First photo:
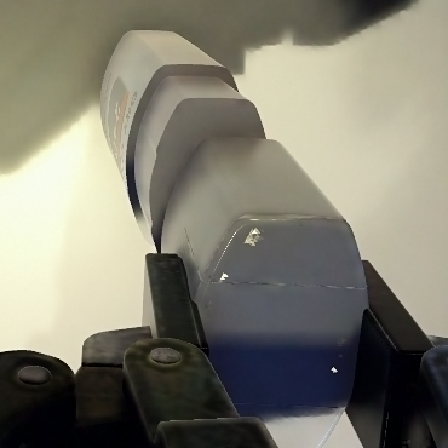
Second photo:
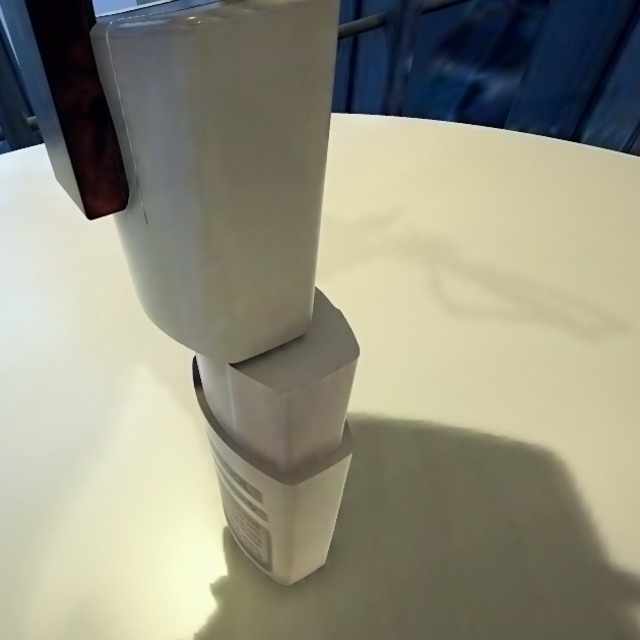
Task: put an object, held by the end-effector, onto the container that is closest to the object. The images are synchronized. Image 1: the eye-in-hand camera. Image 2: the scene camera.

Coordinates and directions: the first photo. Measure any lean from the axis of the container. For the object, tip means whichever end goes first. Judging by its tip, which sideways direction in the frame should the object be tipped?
Left
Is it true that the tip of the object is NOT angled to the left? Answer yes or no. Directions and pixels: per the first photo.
yes
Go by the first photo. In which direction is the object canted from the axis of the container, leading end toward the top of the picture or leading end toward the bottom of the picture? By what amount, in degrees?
3.0° up
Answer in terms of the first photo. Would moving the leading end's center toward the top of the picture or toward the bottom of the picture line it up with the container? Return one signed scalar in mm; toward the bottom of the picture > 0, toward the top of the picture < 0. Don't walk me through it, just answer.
-10.2
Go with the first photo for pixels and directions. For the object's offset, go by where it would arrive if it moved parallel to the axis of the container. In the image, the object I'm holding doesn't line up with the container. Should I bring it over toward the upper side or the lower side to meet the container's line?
upper
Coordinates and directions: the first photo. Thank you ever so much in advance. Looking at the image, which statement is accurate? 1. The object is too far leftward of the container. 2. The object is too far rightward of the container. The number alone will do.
2
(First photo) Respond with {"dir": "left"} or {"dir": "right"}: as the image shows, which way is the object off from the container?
{"dir": "right"}
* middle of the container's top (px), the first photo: (209, 191)
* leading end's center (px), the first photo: (231, 240)
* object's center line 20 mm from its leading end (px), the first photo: (248, 281)
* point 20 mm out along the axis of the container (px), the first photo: (230, 222)
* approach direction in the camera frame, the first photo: [-0.04, -0.26, 0.97]
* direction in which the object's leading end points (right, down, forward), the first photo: [0.01, -0.31, 0.95]
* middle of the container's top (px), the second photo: (259, 310)
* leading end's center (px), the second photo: (211, 287)
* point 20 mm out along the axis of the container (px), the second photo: (254, 214)
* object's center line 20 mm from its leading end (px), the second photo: (198, 188)
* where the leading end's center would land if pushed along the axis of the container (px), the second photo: (212, 294)
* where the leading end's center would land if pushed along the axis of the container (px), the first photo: (229, 237)
